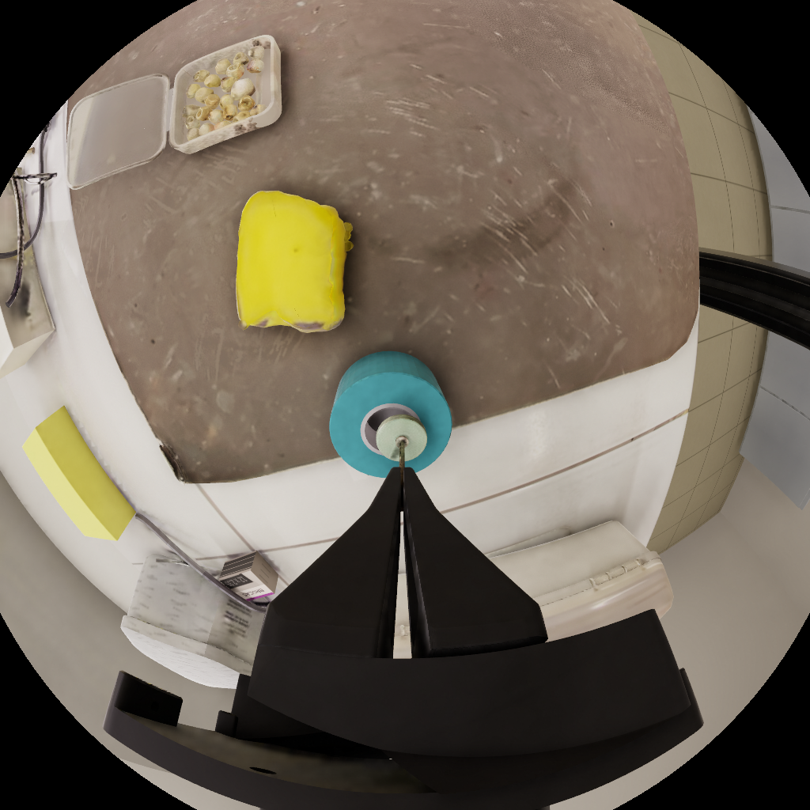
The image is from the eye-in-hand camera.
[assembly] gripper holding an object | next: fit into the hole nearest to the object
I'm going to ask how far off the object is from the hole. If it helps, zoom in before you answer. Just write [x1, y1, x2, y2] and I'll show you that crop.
[320, 360, 470, 510]
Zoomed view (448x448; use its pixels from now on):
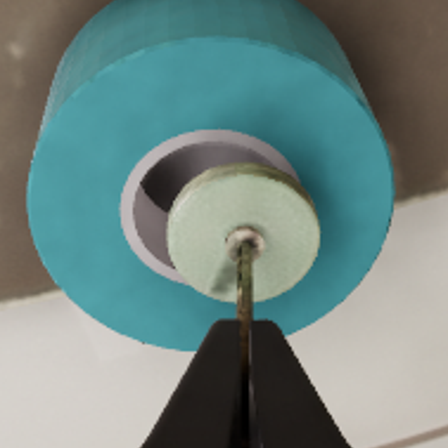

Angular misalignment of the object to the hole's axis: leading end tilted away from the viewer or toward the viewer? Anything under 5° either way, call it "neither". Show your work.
If it were straight, the object would be seen about 32° from end-on
It's seen about 31° from end-on
Its tail end leans 32 - 31 = 1° toward the viewer, so its leading end points away from the viewer
So: neither
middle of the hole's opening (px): (212, 212)
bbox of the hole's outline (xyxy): [132, 141, 291, 277]
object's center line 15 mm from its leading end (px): (248, 280)
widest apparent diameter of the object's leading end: 150 px
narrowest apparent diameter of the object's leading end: 127 px
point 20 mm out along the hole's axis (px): (219, 285)
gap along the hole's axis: 5.4 mm
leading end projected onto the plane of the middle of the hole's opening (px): (239, 208)
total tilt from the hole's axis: 2°
